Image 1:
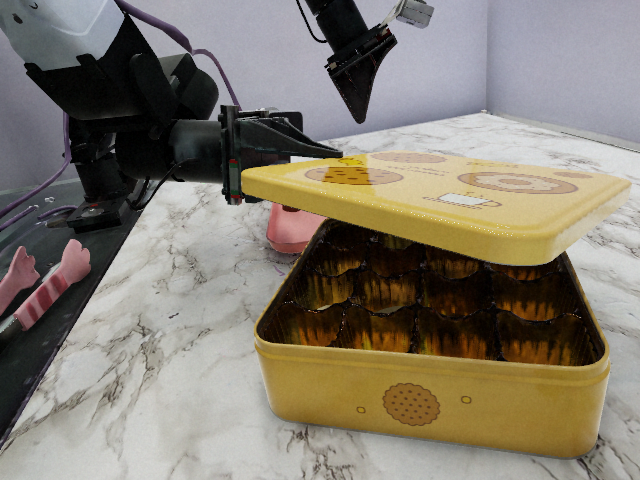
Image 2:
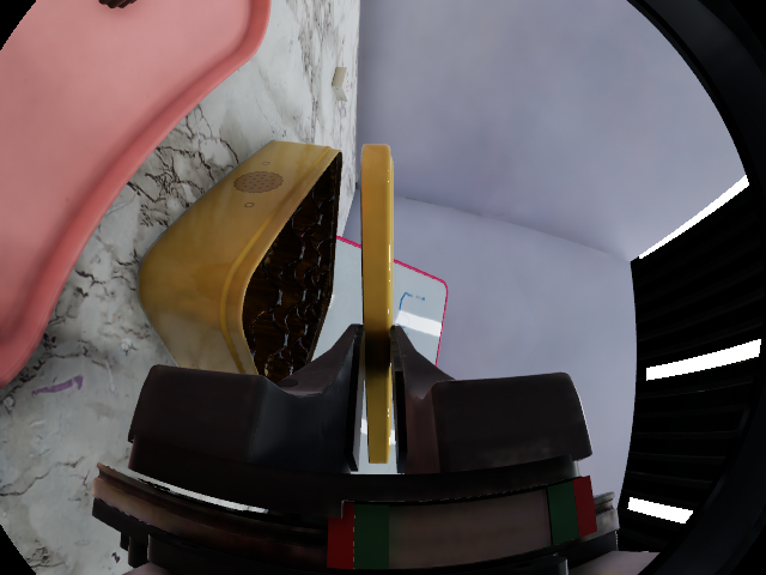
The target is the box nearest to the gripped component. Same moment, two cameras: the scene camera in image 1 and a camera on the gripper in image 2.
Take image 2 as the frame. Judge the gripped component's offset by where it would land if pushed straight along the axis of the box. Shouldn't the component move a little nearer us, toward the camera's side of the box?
No
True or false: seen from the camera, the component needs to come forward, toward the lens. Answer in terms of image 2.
False
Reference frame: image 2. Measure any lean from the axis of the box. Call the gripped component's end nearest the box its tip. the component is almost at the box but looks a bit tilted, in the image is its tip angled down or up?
its tip is angled down.
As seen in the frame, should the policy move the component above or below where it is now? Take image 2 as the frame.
Below
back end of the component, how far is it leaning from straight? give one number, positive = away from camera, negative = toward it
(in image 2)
-1.7°
